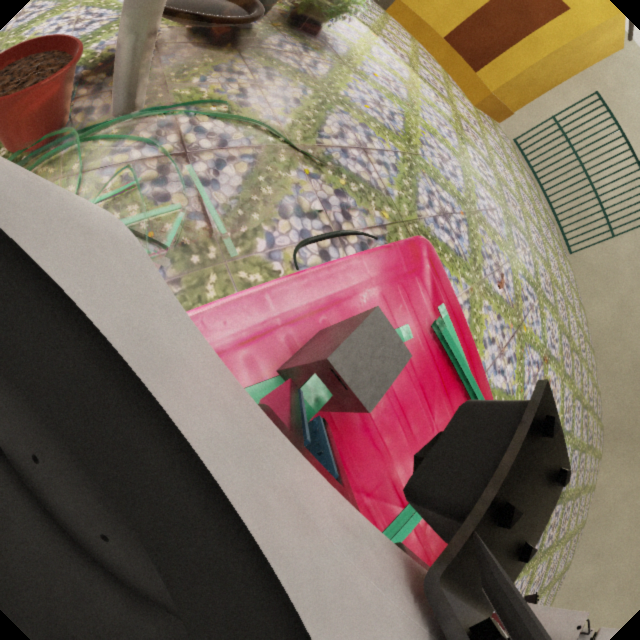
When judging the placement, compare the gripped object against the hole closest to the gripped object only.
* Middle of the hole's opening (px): [338, 378]
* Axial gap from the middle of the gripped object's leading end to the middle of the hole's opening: 9.4 mm
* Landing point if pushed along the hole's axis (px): [334, 372]
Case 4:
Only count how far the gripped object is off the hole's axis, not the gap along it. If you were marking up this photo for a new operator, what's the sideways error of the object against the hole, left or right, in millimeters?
Left, 4.0 mm
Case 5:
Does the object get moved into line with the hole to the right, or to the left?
right
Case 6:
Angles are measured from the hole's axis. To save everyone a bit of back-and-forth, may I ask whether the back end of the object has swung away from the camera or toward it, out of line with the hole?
Toward
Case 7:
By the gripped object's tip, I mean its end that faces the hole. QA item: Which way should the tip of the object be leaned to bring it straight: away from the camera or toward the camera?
The tip should be leaned 4.0° toward the camera.
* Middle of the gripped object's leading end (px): [323, 384]
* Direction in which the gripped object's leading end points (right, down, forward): [0.59, -0.54, 0.60]
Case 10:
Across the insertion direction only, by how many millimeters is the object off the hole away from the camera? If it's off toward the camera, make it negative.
-2.0 mm
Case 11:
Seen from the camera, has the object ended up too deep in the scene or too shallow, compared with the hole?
Too shallow
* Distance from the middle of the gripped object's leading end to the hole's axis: 4.4 mm
